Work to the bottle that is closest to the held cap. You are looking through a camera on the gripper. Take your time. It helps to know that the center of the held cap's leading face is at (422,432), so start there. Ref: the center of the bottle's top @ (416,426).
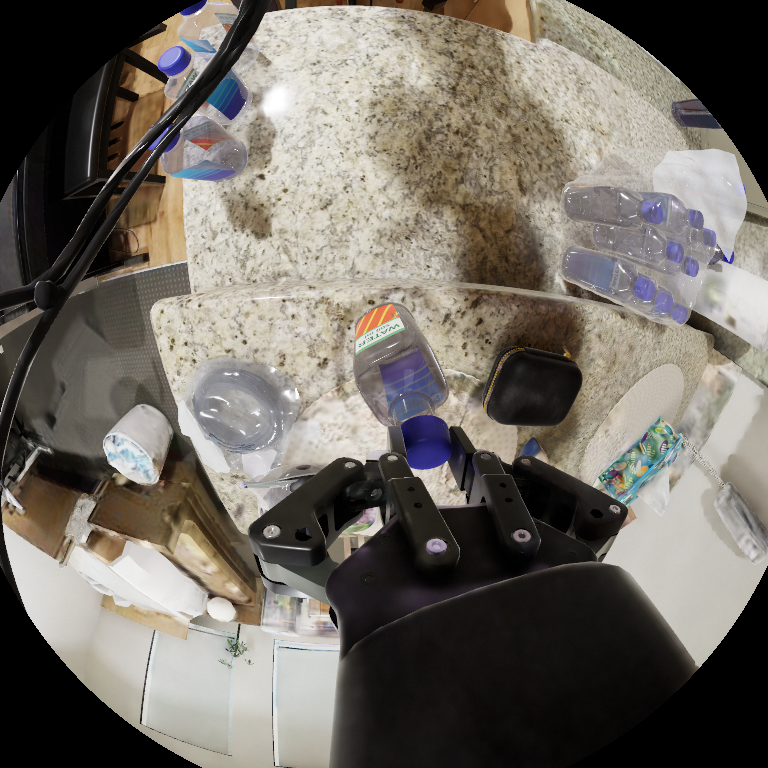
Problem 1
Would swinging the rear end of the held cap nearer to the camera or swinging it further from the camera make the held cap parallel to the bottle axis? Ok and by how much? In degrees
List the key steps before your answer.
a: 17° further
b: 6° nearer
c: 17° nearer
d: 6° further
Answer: If it were straight, the held cap would be seen about 43° from end-on
It's seen about 49° from end-on
Its rear end leans 49 - 43 = 6° further from the camera, so its leading end points nearer to the camera
Answer: b
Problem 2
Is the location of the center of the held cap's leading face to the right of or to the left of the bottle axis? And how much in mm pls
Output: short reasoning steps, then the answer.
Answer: Leading end at (422,432), bottle at (416,426)
Gap along the axis ≈ 7.7 mm
Pushed straight on, it lands at (420,424)
Its miss has a component of 4.5 px to the right
Scale that way ≈ 1.63 px/mm
Offset = 4.5 / 1.63 = 2.8 mm
Answer: right, 2.8 mm
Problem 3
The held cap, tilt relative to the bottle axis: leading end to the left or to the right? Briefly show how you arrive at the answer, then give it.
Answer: Leading end at (422,432)
10 mm back along its center line: (424,445)
If it were straight, that would be at (426,443)
The difference has a component of 2.3 px to the left
At about 1.76 px/mm, that's 2.3 / 1.76 = 1.3 mm
Its rear end leans asin(1.3 / 10) = 7° that way, so its leading end points to the right
Answer: right
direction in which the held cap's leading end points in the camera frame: [-0.01, -0.63, 0.77]
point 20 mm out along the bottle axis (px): (422,448)
